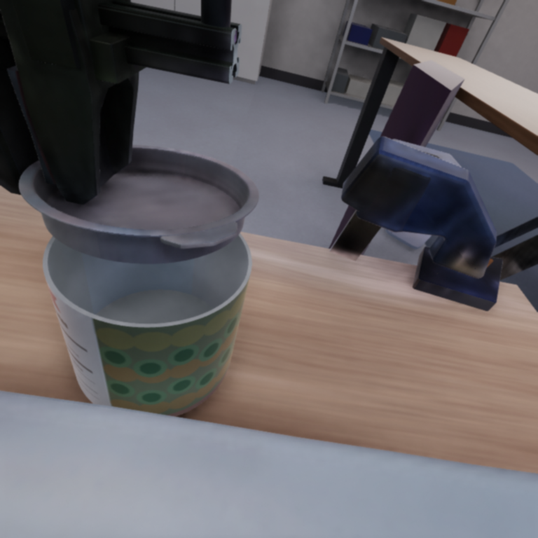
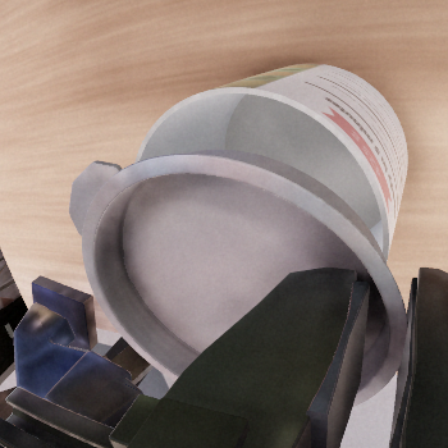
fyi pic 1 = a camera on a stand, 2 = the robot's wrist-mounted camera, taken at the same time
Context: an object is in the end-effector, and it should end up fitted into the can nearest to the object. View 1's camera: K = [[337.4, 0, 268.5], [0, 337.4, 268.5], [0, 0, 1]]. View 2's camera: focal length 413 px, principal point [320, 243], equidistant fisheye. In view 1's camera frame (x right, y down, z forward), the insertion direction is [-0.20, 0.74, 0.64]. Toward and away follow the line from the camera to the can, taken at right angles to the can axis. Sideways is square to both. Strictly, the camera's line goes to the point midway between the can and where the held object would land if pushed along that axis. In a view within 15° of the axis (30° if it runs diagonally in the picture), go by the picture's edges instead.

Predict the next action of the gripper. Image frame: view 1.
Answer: Tilt the object's rear end 6° nearer to the camera, pivoting on its leading end. Move the object 1.3 mm to the right and 7.6 mm nearer to the camera. Then guide it straight in.
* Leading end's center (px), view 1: [151, 210]
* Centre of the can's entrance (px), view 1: [156, 250]
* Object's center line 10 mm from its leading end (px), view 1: [150, 180]
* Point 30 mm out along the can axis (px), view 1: [155, 164]
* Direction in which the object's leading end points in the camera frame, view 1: [-0.17, 0.81, 0.56]
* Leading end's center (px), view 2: [246, 284]
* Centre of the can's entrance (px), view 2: [244, 231]
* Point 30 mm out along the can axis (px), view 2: [172, 314]
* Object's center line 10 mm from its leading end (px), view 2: [228, 318]
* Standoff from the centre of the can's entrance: 10.3 mm
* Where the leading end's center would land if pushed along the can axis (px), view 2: [264, 259]
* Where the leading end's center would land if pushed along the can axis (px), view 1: [152, 236]
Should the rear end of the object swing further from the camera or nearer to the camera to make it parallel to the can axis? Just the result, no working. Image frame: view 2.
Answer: Nearer
